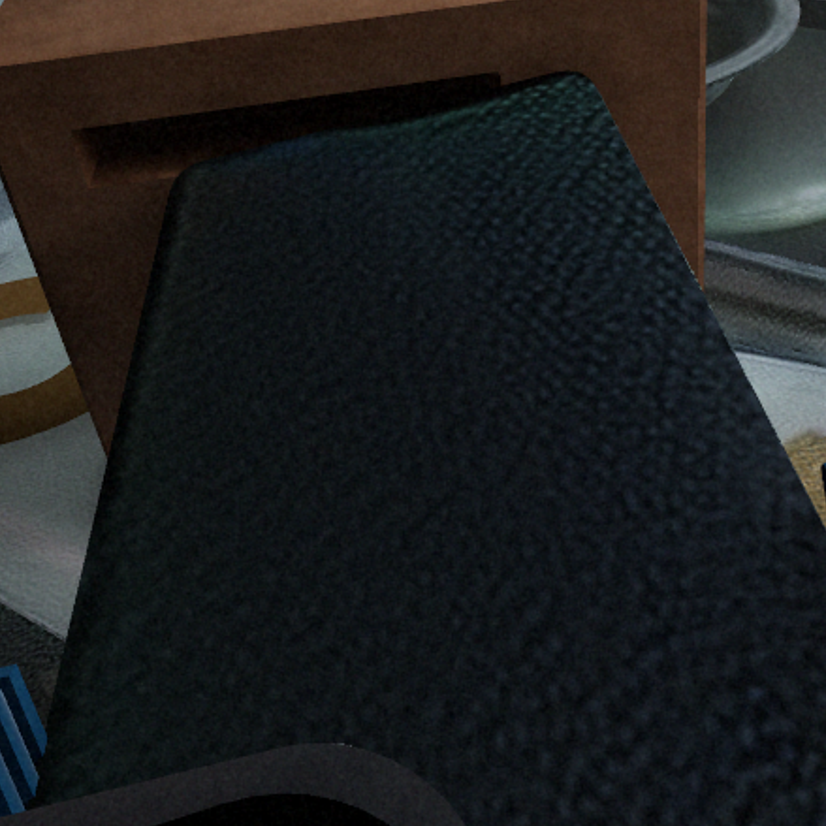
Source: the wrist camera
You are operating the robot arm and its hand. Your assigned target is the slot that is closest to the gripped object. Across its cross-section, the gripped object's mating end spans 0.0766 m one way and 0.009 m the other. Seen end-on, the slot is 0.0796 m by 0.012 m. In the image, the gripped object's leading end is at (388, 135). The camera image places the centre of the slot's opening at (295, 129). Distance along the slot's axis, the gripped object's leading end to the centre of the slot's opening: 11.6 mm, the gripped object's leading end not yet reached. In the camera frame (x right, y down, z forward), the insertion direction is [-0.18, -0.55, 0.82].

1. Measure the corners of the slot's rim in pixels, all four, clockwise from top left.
(69, 130), (499, 71), (505, 129), (88, 189)
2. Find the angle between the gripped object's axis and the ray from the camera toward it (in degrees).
26.0°
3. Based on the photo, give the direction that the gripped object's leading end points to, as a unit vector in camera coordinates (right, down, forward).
[-0.16, -0.58, 0.80]
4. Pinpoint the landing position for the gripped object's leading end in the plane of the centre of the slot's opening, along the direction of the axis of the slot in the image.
(384, 110)
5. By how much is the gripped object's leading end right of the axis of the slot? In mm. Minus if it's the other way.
17
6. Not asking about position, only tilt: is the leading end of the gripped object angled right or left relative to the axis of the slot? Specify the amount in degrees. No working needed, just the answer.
Right, 1.3°
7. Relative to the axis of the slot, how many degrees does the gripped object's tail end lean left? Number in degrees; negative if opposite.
1.3
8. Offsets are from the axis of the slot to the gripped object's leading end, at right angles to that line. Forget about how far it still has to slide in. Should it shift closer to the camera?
No
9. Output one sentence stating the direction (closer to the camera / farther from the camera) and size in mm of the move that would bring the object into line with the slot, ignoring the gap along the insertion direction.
Move it 3 mm farther from the camera.
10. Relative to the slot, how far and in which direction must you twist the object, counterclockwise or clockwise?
Twist it 7.1° clockwise.
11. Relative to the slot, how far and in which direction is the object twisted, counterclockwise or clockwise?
It's twisted 7.1° counterclockwise.
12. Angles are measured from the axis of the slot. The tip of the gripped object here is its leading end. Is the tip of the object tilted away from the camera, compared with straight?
No
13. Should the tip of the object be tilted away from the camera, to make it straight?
Yes
